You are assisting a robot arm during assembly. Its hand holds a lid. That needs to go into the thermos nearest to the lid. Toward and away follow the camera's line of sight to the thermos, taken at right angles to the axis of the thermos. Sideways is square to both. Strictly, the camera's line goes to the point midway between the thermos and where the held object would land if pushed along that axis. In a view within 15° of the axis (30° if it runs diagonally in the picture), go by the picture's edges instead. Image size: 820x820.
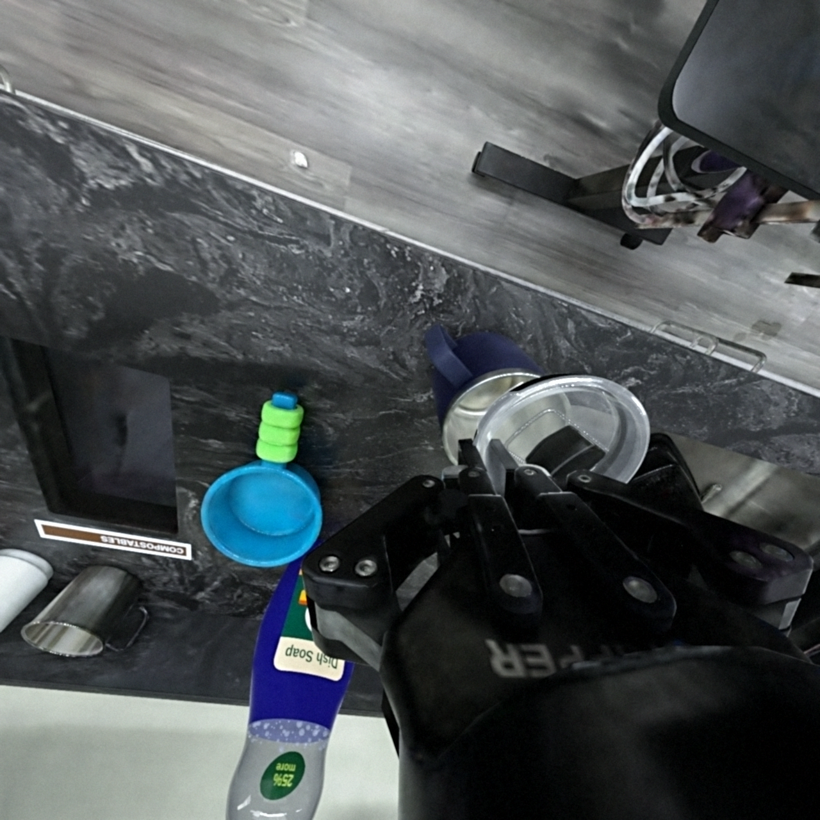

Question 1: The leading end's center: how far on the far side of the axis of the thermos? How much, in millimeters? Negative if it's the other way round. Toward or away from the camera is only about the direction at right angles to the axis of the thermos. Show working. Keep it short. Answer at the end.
Leading end at [542, 436], thermos at [506, 432]
Gap along the axis ≈ 32.9 mm
Pushed straight in, it lands at [523, 408]
Its miss has a component of 13.7 px towards the camera
Scale that way ≈ 1.19 px/mm
Offset = 13.7 / 1.19 = 11.5 mm
=> -11.5
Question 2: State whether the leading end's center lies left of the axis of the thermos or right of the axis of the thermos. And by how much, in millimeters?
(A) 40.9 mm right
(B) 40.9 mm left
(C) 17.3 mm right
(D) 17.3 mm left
C
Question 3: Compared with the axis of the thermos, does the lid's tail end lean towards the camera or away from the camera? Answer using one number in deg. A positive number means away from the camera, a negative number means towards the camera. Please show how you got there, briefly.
If it were straight, the lid would be seen about 42° from end-on
It's seen about 40° from end-on
Its tail end leans 42 - 40 = 2° towards the camera, so its leading end points away from the camera
=> -2
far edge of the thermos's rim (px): [530, 470]
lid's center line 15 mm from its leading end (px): [553, 452]
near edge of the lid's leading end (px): [513, 384]
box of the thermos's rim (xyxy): [446, 376, 567, 477]
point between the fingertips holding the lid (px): [477, 456]
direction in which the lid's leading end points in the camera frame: [-0.01, -0.47, 0.88]
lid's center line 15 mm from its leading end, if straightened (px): [553, 453]
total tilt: 2°
